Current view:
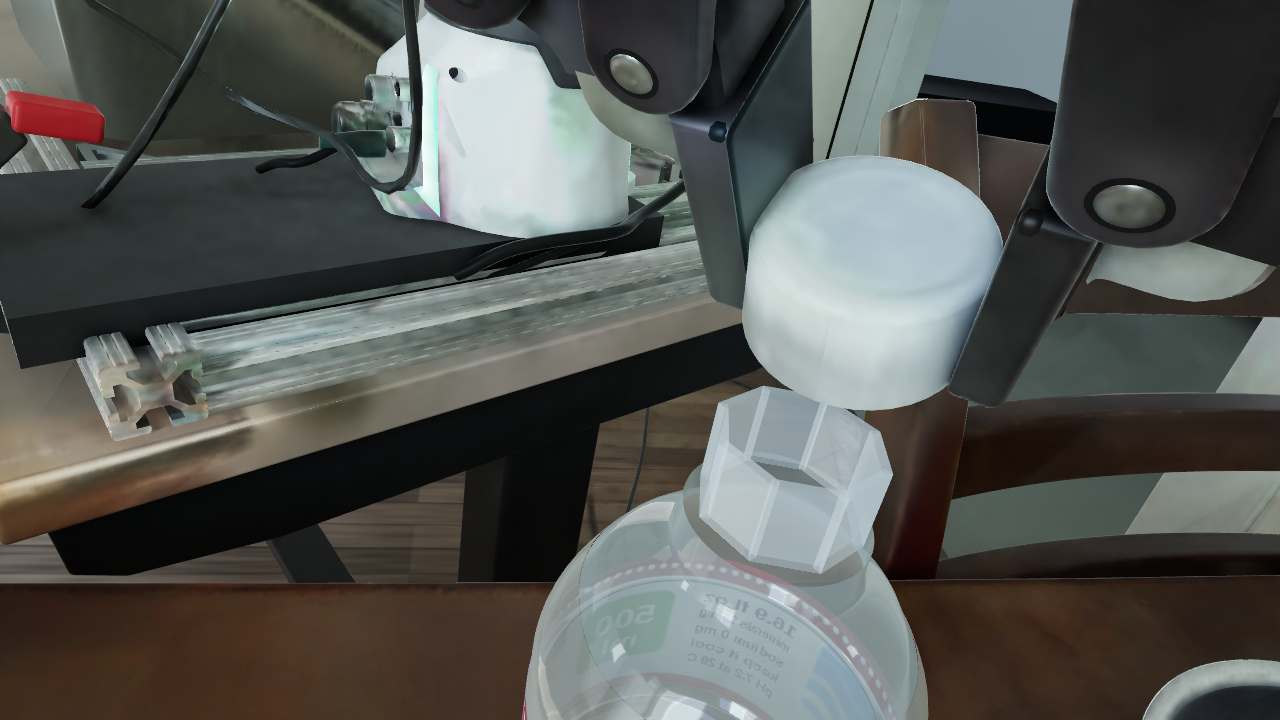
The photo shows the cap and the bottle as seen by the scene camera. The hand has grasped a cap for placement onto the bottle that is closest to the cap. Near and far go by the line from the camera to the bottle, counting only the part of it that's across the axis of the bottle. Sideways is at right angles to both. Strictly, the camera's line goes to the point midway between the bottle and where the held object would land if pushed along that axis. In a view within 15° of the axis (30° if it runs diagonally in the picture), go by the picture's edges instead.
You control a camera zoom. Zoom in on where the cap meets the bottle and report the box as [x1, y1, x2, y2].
[570, 140, 1100, 670]
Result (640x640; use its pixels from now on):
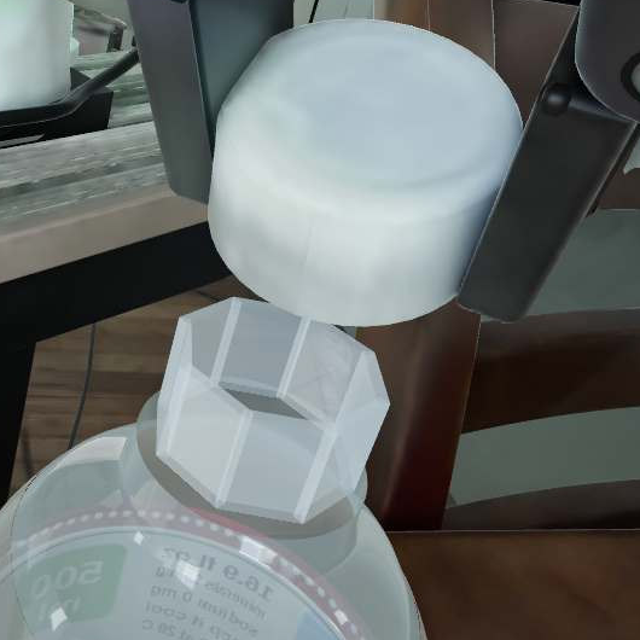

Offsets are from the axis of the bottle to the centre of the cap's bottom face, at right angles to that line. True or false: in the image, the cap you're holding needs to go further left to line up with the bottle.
True

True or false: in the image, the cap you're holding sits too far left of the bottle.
False

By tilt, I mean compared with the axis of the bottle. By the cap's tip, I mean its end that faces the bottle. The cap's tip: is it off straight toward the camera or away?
Away, by 23°.

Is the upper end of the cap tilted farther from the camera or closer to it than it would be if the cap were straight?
closer

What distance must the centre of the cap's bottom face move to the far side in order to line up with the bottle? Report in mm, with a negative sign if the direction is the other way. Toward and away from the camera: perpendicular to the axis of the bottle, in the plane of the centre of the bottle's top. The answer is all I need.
-9.3

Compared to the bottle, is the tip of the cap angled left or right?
Right.

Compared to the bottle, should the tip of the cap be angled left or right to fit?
Left.
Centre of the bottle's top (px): (282, 359)
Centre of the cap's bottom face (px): (343, 218)
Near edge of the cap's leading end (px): (314, 322)
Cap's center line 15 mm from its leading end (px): (365, 117)
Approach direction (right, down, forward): [-0.16, 0.85, 0.51]
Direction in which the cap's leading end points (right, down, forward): [0.06, 0.63, 0.77]
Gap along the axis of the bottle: 14.2 mm
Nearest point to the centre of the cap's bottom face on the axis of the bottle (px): (317, 249)
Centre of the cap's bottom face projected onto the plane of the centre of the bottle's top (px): (308, 322)
